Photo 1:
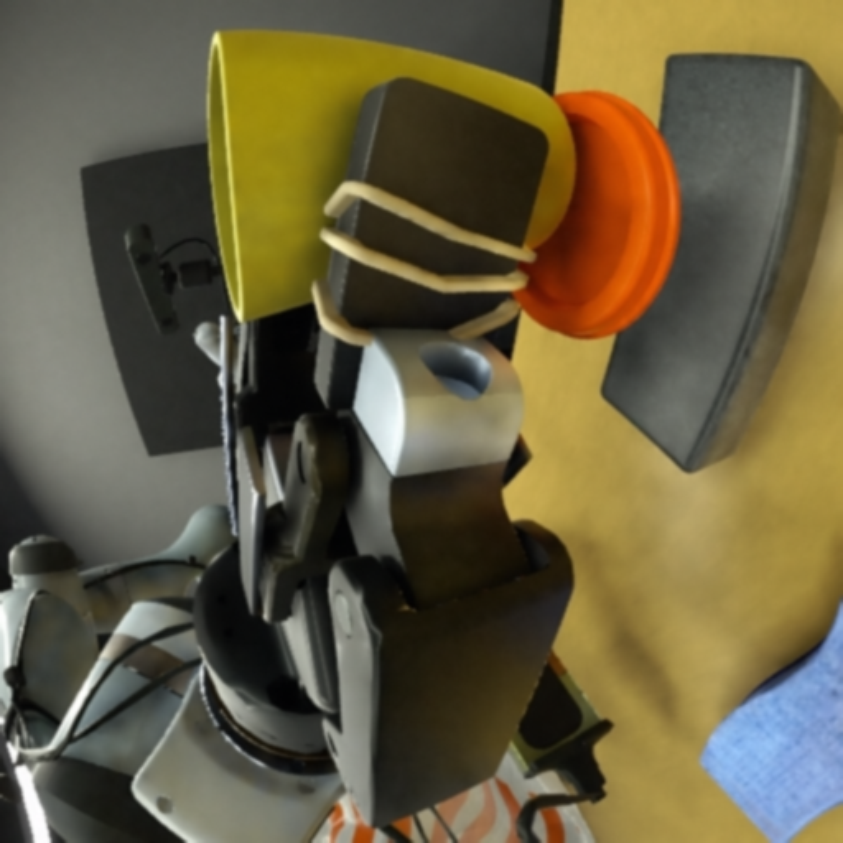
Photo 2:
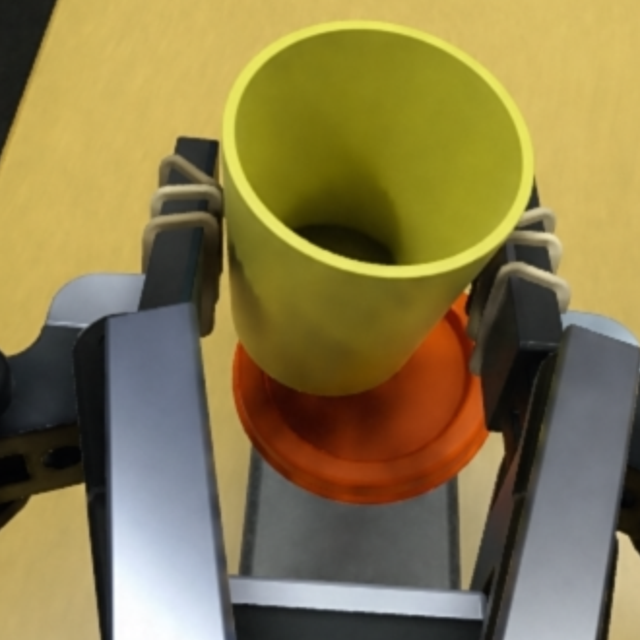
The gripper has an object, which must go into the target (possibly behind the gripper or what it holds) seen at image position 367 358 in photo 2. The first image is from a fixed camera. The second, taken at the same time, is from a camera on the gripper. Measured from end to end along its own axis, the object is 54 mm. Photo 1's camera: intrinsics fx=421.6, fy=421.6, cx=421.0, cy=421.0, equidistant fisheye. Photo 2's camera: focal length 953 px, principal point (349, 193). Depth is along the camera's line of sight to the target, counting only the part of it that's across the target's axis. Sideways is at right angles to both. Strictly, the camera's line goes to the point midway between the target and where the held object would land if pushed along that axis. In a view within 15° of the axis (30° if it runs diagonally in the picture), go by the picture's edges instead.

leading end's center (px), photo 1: (508, 167)
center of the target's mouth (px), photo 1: (554, 210)
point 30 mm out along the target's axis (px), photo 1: (406, 199)
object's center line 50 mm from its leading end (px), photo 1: (242, 174)
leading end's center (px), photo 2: (326, 306)
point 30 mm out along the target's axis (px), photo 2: (369, 276)
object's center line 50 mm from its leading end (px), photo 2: (376, 152)
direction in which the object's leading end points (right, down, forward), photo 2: [-0.16, 0.55, 0.82]
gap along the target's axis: 6.8 mm
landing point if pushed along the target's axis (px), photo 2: (327, 323)
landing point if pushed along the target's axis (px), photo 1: (536, 171)
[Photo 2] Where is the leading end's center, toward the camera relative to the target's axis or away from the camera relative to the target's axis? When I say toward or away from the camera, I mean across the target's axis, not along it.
away
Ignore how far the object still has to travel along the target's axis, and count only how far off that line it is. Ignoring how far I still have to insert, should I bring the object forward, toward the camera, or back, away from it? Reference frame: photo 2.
I should bring it forward.
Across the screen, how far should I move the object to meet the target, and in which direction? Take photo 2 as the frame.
7.6 mm to the right
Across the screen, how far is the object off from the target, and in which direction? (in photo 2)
7.6 mm to the left
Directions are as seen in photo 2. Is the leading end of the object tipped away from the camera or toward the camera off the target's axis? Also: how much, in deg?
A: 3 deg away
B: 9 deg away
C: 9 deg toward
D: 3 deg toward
A
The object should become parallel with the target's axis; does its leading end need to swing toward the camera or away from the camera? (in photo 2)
toward
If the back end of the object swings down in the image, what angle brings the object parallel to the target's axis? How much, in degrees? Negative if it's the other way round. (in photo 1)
-2
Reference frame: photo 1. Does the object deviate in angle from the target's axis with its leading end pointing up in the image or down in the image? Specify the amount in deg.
up, 2 deg
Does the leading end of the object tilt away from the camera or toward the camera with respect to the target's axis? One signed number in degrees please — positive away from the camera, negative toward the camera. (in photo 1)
10
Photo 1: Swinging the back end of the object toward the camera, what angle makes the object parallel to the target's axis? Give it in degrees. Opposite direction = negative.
-10
